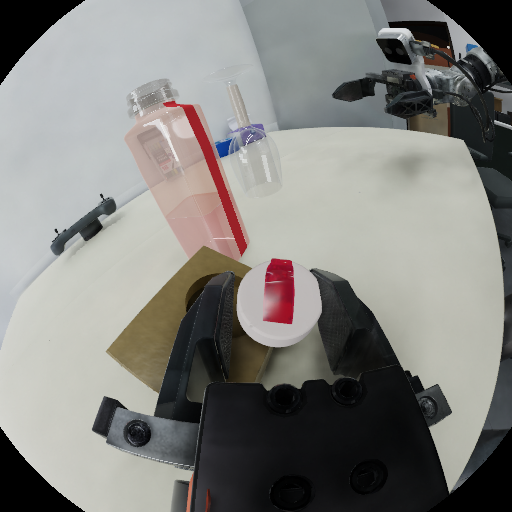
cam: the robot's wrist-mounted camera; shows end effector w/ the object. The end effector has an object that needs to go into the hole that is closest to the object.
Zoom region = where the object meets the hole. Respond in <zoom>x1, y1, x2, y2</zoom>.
<zoom>170, 140, 470, 440</zoom>
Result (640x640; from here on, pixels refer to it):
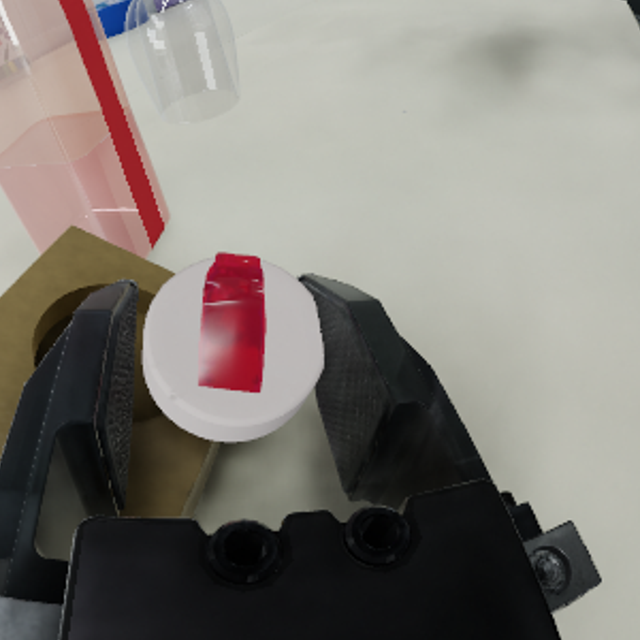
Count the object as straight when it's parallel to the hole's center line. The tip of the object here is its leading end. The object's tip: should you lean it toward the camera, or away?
toward
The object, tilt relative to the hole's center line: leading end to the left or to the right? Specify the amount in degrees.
Right, 7.4°
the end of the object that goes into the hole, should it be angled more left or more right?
left
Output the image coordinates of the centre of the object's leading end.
[230, 355]
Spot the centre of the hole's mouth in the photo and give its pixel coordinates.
[116, 347]
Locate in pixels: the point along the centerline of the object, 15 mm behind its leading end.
[238, 331]
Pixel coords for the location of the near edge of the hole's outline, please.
[84, 417]
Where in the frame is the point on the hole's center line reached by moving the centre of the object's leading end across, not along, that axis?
[121, 323]
